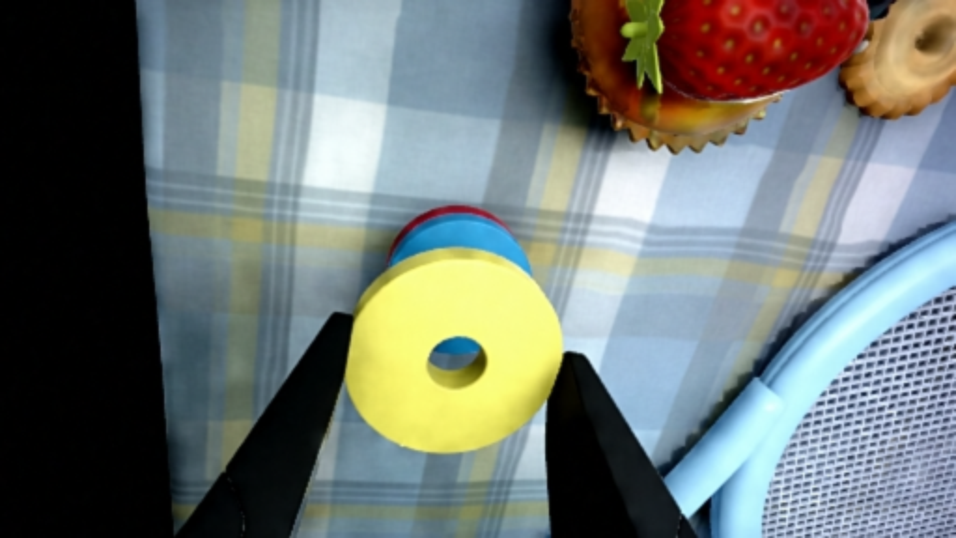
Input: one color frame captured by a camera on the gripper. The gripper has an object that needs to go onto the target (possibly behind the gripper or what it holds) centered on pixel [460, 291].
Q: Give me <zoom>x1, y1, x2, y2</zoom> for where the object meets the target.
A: <zoom>240, 70, 650, 480</zoom>
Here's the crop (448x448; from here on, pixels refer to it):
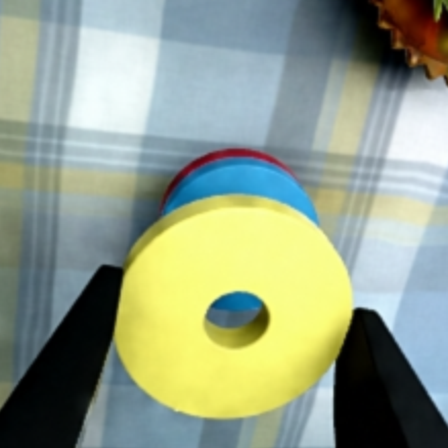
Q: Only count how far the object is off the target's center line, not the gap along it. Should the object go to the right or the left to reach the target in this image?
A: The right
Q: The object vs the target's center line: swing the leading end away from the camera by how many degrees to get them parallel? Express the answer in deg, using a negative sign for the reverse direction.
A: -1.5
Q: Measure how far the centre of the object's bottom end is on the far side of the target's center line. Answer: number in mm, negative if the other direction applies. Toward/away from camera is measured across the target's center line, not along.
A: -9.3
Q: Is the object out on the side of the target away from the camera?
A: No
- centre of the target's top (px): (240, 242)
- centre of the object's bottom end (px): (231, 300)
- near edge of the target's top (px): (224, 165)
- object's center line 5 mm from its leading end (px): (235, 313)
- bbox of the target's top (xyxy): [158, 164, 320, 311]
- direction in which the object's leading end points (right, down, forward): [-0.17, -0.35, 0.92]
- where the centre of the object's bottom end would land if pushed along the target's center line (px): (216, 215)
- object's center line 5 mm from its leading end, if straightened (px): (234, 314)
